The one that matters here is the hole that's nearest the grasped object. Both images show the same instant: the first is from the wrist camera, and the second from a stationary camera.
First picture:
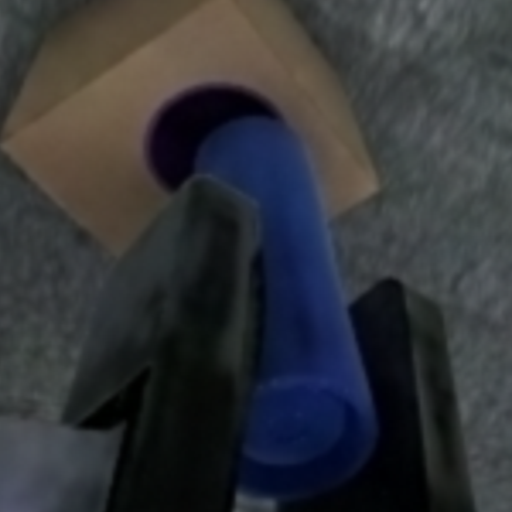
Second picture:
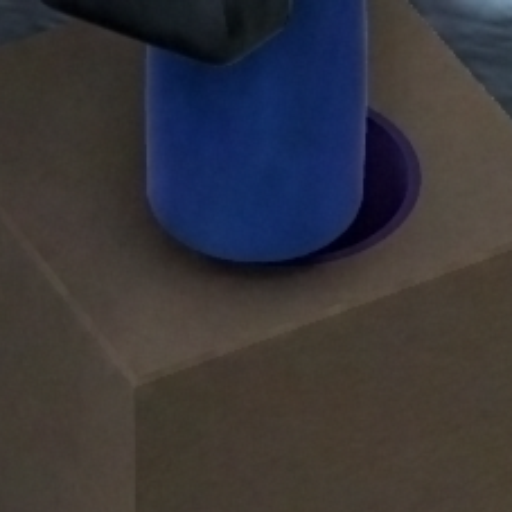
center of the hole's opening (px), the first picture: (217, 147)
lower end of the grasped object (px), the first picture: (252, 166)
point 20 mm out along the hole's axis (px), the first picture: (221, 236)
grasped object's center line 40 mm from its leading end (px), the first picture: (284, 399)
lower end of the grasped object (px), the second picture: (255, 190)
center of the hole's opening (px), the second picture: (284, 175)
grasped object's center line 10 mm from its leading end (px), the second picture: (256, 92)
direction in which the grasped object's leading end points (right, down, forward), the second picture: [-0.07, 0.70, 0.71]
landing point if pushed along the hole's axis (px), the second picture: (255, 214)
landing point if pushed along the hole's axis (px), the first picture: (251, 157)
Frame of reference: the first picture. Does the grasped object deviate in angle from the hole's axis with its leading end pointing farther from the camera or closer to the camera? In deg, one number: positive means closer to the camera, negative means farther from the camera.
-0.4
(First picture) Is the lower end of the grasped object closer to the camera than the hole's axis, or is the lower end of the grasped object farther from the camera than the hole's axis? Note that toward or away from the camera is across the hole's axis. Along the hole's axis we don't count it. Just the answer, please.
farther
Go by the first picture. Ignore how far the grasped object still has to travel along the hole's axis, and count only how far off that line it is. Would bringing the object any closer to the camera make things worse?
No
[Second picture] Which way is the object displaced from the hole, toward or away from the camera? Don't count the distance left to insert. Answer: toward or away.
toward
